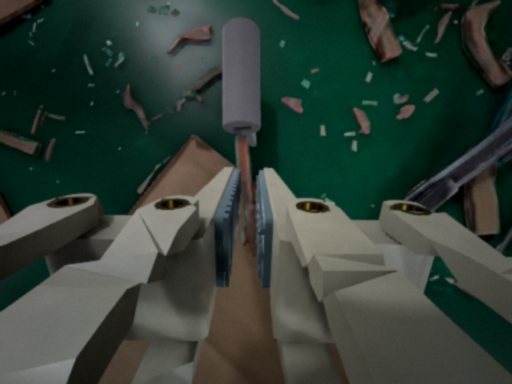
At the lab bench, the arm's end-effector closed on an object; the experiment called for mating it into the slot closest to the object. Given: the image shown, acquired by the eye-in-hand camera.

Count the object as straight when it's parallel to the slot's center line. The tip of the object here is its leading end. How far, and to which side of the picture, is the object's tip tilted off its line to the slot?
6° to the left
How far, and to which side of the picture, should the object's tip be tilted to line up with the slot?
6° to the right
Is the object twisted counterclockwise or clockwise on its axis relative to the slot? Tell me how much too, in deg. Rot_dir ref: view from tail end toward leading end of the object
Can't tell exactly from this view: somewhere between 27 deg clockwise and 5 deg counterclockwise. I'd look again from closer, or from another side.
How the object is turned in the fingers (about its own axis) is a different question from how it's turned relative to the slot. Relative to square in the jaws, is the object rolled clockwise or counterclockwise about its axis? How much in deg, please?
Unclear from this view: probably between 3 deg counterclockwise and 34 deg counterclockwise. A closer look or another angle would help.
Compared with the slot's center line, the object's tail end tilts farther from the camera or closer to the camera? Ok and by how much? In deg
1 deg farther
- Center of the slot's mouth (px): (241, 128)
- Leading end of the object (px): (241, 134)
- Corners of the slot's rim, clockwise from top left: (231, 127), (250, 126), (251, 129), (233, 130)
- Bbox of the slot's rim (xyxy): [231, 126, 251, 130]
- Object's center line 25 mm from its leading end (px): (246, 185)
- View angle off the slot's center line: 70 deg
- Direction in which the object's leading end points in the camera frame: [-0.11, -0.99, 0.06]
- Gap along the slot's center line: 2.2 mm
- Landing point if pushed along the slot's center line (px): (240, 129)
